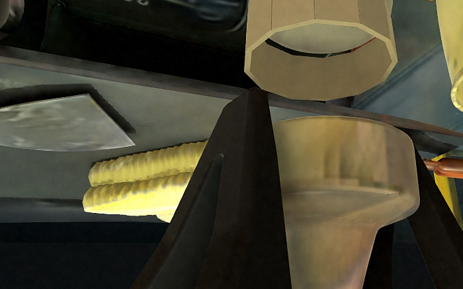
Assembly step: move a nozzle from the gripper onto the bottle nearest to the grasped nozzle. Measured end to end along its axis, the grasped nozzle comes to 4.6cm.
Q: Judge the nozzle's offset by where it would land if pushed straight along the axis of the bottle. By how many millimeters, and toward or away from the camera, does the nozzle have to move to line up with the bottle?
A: 10 mm toward the camera.
